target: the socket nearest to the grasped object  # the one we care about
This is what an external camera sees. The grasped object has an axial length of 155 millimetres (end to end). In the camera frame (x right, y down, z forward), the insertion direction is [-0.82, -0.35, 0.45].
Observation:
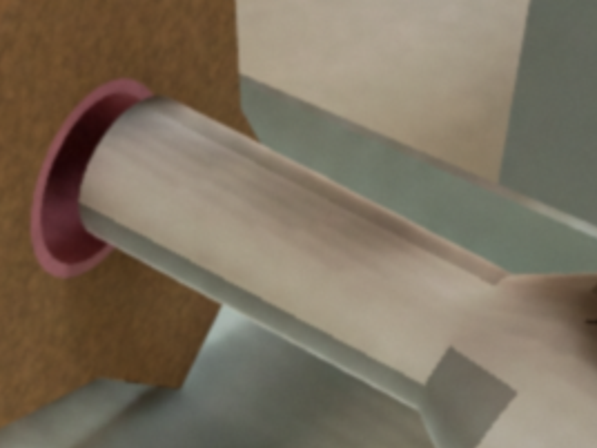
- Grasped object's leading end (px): (131, 165)
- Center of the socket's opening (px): (100, 177)
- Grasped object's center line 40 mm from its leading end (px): (475, 354)
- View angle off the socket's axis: 61 deg
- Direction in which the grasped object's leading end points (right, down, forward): [-0.77, -0.43, 0.46]
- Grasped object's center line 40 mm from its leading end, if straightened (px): (495, 317)
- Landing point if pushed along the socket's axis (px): (111, 157)
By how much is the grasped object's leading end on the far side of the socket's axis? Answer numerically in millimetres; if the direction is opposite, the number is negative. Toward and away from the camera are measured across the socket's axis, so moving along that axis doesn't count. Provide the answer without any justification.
0.4
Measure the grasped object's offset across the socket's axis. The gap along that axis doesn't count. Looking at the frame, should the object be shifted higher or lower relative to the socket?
Lower
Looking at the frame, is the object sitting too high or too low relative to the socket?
Too high
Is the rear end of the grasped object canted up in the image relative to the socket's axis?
No
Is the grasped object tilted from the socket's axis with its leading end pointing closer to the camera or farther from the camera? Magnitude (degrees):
Farther, 1 deg
